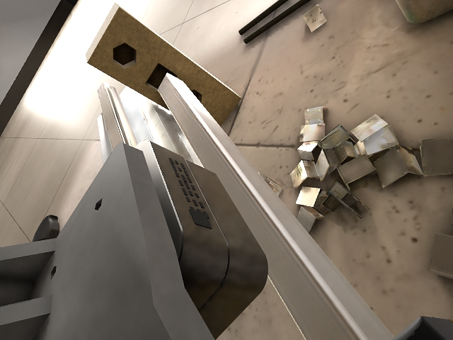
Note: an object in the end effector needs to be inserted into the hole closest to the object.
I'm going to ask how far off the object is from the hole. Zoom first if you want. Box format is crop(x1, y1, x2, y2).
crop(120, 30, 220, 130)
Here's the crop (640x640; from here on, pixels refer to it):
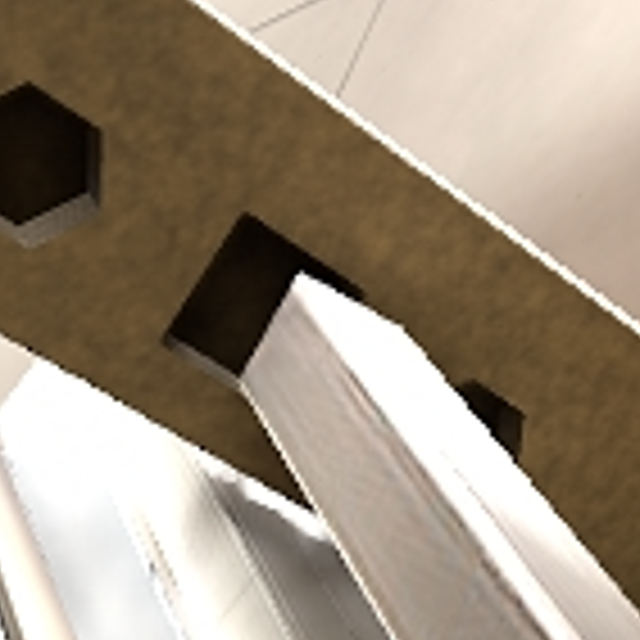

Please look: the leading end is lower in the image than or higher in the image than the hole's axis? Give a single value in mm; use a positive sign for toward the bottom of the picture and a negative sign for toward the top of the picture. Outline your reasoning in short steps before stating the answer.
Leading end at (321, 356), hole at (264, 317)
Gap along the axis ≈ 6.9 mm
Pushed straight in, it lands at (312, 344)
Its miss has a component of 32.9 px toward the bottom of the picture
Scale that way ≈ 5.26 px/mm
Offset = 32.9 / 5.26 = 6.3 mm
So: 6.3

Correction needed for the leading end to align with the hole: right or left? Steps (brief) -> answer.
Leading end at (321, 356), hole at (264, 317)
Gap along the axis ≈ 6.9 mm
Pushed straight in, it lands at (312, 344)
Its miss has a component of 44.0 px right
Scale that way ≈ 5.32 px/mm
Offset = 44.0 / 5.32 = 8.3 mm
So: left

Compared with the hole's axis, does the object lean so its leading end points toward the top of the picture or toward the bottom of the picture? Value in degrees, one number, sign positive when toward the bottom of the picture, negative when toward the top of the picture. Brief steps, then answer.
Leading end at (321, 356)
50 mm back along its center line: (391, 455)
If it were straight, that would be at (399, 455)
The difference has a component of 1.7 px toward the top of the picture
At about 5.66 px/mm, that's 1.7 / 5.66 = 0.3 mm
Its rear end leans asin(0.3 / 50) = 0° that way
So: 0

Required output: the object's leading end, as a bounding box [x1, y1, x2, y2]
[237, 271, 404, 437]

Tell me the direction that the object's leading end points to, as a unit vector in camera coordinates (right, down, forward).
[-0.37, -0.54, 0.76]

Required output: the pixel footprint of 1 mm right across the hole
5.4

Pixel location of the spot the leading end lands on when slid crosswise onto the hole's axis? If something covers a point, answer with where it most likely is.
(273, 329)
